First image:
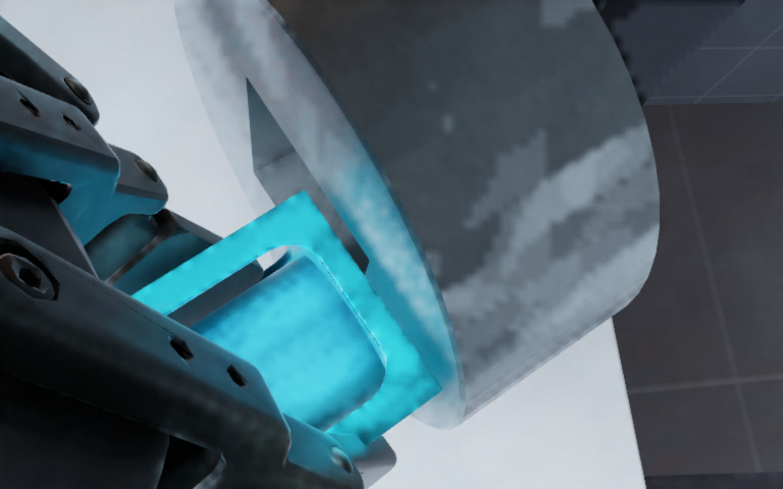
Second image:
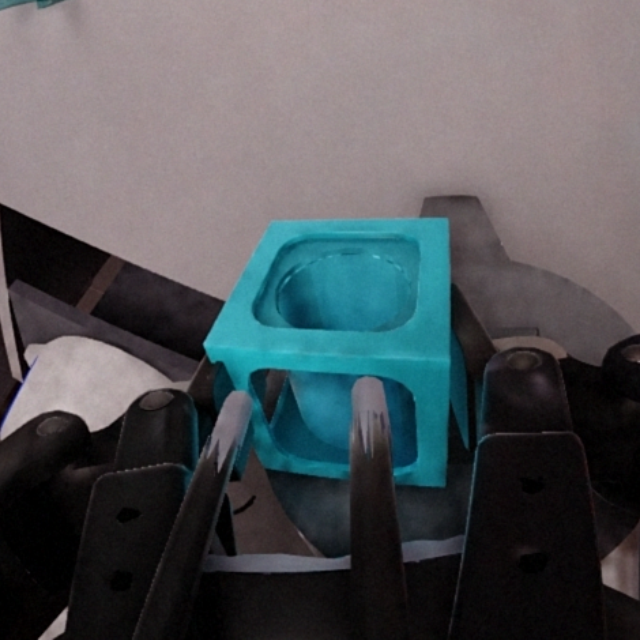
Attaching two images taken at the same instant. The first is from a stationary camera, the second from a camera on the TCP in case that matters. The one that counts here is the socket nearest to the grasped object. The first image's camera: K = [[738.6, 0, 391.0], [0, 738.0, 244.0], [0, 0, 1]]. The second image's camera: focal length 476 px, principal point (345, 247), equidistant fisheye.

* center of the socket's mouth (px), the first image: (302, 209)
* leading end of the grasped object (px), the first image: (364, 309)
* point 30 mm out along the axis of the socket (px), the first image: (184, 275)
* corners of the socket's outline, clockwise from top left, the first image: (245, 75), (370, 258), (349, 319), (253, 175)
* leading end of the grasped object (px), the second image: (364, 407)
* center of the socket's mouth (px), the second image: (469, 389)
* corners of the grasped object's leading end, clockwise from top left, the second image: (303, 344), (450, 346), (445, 487), (261, 473)
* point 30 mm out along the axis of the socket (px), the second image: (478, 314)
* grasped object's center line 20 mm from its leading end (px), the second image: (354, 357)
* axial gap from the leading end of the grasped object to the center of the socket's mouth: 2.8 mm
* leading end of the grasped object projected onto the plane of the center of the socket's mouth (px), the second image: (365, 413)
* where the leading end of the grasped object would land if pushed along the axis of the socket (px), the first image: (375, 302)
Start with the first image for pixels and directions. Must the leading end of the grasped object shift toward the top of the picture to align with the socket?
yes
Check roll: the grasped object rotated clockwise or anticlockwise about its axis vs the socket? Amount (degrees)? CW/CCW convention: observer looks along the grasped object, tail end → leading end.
3 degrees clockwise
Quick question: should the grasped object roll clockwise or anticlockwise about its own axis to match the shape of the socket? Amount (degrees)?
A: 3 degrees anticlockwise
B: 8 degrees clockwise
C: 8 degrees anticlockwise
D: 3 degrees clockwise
A
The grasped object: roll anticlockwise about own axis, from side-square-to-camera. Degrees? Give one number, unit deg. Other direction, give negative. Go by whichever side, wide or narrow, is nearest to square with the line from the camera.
6
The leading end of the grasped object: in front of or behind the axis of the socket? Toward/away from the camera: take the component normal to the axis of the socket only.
in front
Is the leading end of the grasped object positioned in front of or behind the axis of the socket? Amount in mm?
14.6 mm in front
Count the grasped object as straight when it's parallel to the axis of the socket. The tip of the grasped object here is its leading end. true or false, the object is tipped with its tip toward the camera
true
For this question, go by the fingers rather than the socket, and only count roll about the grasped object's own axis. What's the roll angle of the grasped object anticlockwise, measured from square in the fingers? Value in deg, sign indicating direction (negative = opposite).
-12
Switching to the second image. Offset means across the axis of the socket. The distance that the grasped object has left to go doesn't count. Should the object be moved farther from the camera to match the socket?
Yes
